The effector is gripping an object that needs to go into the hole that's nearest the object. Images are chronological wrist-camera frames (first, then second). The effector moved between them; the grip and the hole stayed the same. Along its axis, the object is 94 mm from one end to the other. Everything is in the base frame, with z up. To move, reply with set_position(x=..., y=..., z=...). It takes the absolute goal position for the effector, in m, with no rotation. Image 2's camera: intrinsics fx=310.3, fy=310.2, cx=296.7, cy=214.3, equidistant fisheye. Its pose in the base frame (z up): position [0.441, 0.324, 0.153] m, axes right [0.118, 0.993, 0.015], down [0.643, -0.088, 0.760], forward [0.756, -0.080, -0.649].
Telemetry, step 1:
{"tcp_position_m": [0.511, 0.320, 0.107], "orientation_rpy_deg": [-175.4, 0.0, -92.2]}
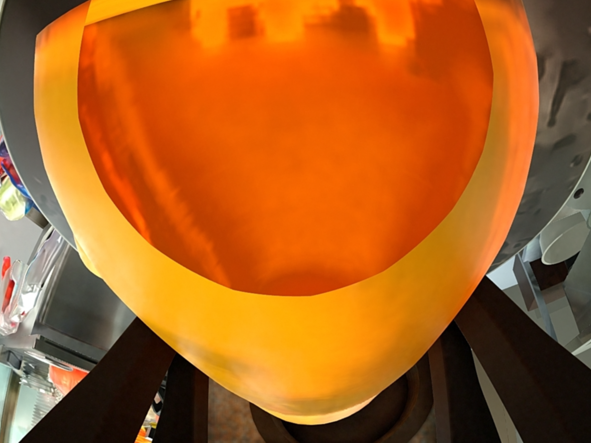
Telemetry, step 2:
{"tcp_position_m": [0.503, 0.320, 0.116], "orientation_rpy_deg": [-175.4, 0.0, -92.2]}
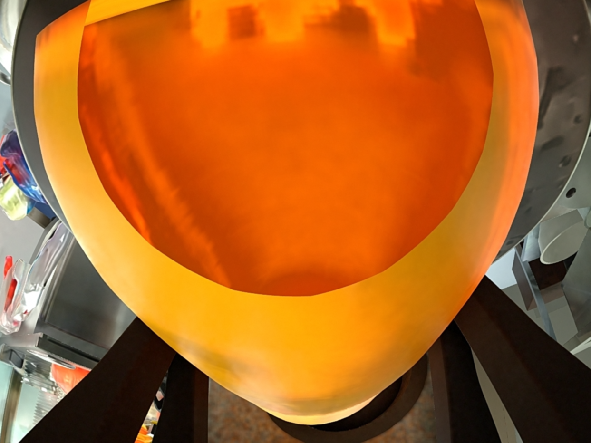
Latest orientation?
[-175.4, 0.0, -92.2]
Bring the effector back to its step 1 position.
set_position(x=0.511, y=0.320, z=0.107)
